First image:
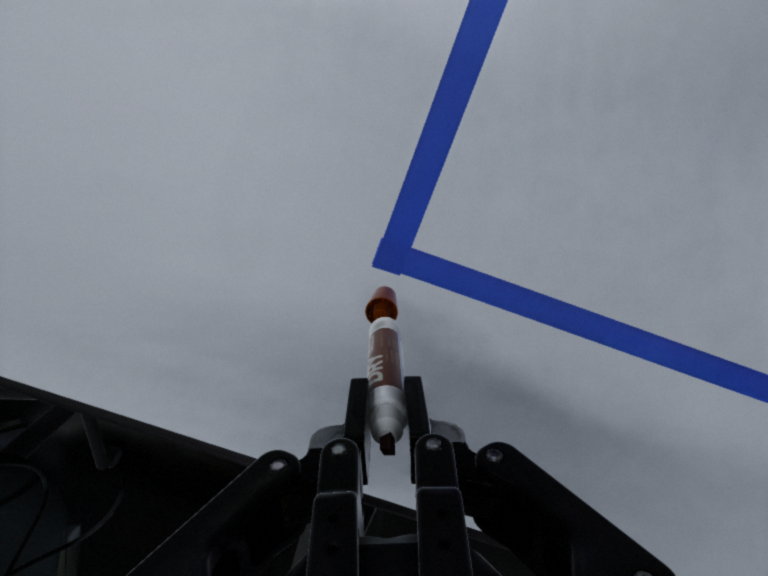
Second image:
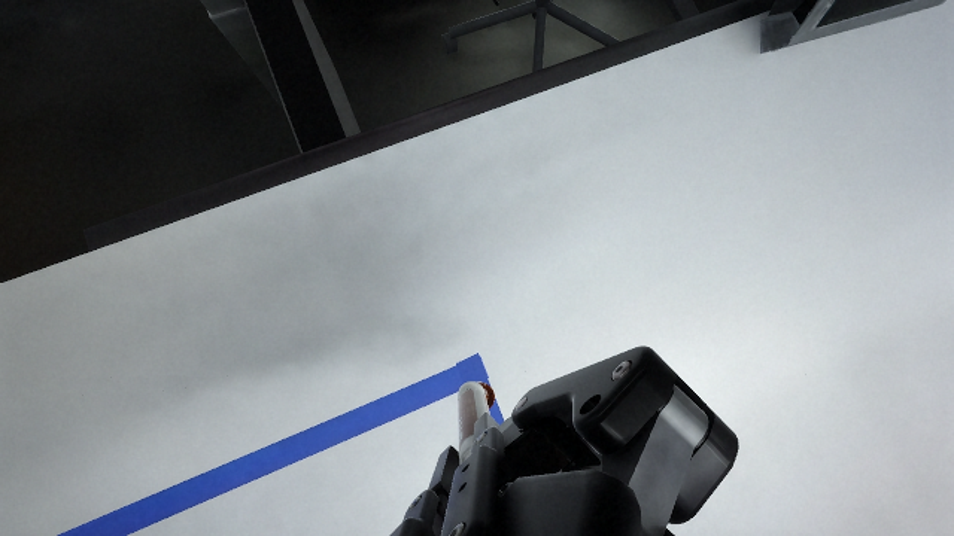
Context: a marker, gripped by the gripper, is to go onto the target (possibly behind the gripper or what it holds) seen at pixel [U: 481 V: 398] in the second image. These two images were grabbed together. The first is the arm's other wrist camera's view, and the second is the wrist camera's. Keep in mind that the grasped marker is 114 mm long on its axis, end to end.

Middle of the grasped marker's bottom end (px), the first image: [385, 331]
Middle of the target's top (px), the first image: [380, 316]
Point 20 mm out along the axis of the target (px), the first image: [377, 332]
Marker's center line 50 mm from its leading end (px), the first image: [385, 370]
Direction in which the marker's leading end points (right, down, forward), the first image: [0.00, -0.28, 0.96]
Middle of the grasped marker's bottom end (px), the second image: [471, 394]
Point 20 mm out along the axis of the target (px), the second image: [483, 405]
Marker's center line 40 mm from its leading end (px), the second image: [474, 417]
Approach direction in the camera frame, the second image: [-0.05, 0.16, 0.99]
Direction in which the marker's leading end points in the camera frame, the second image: [-0.06, 0.02, 1.00]
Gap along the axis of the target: 4.5 mm
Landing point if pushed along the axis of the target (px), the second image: [471, 393]
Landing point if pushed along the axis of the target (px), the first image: [385, 327]
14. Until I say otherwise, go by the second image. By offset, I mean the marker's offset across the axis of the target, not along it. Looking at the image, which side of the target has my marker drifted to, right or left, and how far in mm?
Left, 6.9 mm
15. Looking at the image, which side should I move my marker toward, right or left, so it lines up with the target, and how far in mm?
Right, 6.9 mm
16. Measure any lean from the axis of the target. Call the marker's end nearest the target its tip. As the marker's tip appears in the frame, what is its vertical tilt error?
Tip tilted up
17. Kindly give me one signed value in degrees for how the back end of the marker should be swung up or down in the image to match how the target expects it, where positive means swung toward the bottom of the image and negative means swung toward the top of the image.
-8°
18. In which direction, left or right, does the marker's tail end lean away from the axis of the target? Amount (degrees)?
0°
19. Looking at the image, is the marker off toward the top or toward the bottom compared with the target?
It's off toward the top of the image.
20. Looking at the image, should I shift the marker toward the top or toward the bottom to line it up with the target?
Shift it toward the bottom of the image.
